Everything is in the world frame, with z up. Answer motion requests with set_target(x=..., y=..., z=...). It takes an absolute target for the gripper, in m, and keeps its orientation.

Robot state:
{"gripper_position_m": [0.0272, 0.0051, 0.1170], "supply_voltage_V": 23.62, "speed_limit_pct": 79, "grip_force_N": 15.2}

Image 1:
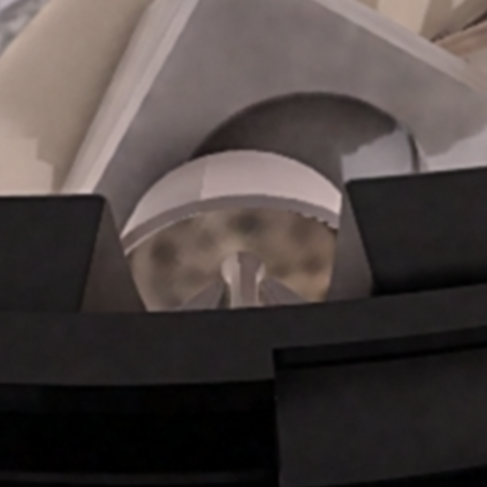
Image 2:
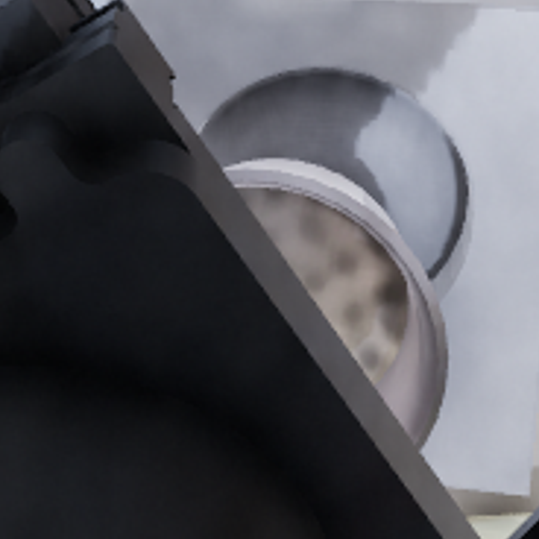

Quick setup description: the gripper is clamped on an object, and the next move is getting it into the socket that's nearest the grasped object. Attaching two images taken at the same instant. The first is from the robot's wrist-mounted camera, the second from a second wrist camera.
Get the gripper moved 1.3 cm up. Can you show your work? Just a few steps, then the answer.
Now at [0.0272, 0.0051, 0.1170]
Move by [0.0000, 0.0000, 0.0130]
x: 0.0272 + 0.0000 = 0.0272
y: 0.0051 + 0.0000 = 0.0051
z: 0.1170 + 0.0130 = 0.1300
So: set_target(x=0.0272, y=0.0051, z=0.1300)
